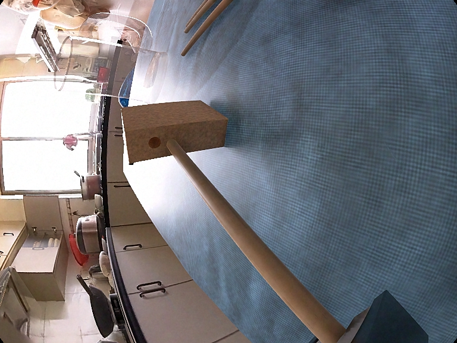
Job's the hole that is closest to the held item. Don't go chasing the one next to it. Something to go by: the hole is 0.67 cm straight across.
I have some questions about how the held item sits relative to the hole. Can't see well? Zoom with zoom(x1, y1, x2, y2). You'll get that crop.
zoom(110, 90, 210, 190)
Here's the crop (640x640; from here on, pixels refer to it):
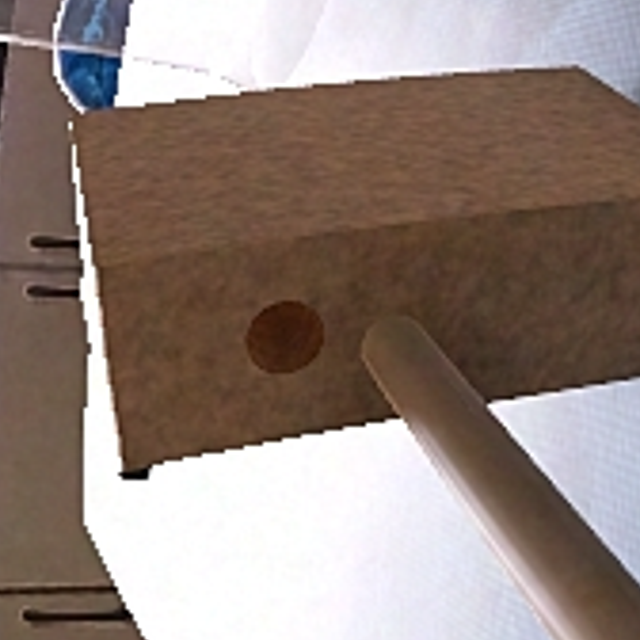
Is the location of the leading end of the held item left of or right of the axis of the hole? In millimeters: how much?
Right, 7 mm
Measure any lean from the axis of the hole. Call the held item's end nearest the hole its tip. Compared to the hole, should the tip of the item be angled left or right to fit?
Right.
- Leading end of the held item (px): (390, 341)
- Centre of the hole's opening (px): (285, 338)
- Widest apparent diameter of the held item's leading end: 66 px
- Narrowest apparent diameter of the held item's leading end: 54 px
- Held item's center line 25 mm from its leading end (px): (524, 520)
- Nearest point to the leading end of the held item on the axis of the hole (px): (303, 376)
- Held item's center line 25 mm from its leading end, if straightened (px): (505, 519)
